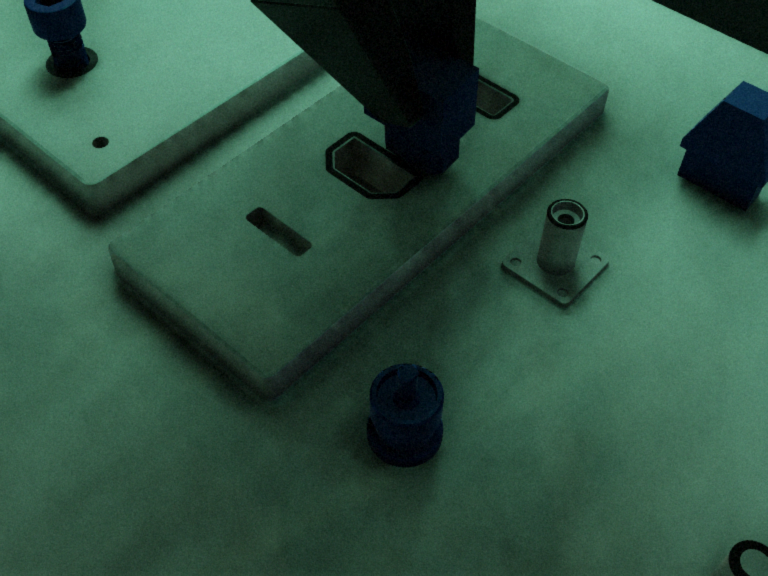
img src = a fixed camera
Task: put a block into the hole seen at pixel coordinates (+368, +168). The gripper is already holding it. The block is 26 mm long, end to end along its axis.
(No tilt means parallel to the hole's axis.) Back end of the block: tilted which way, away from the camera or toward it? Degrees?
Toward the camera, 5°
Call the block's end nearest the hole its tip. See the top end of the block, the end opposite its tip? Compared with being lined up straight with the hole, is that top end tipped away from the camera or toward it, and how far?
Toward the camera, 5 degrees.
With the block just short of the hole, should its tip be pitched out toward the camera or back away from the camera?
Out toward the camera
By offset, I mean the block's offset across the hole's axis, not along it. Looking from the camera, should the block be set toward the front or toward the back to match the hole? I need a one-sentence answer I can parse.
It should be set toward the front.
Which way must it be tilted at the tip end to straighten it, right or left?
left
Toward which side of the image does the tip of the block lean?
Right
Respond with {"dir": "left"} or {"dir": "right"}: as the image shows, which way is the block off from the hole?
{"dir": "right"}
